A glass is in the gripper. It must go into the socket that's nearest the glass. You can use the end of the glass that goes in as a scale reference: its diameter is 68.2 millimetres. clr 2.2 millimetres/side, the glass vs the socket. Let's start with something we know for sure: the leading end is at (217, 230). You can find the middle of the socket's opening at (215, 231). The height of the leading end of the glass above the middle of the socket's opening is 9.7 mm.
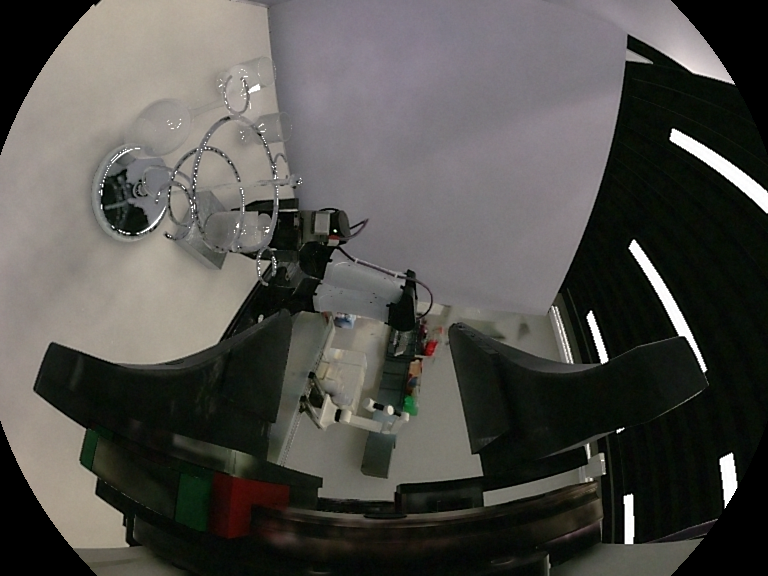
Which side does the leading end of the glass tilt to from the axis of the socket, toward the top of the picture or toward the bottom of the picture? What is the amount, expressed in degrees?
0°
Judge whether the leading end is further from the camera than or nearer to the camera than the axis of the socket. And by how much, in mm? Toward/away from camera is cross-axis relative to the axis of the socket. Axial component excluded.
Can't tell exactly from this view: probably between 8.0 mm nearer and 5.0 mm further. I'd look again from closer, or from another side.
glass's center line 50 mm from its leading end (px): (236, 230)
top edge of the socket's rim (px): (215, 212)
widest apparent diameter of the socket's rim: 38 px
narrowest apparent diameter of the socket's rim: 25 px
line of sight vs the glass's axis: 46°
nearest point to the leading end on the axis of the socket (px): (218, 231)
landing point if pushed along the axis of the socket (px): (214, 230)
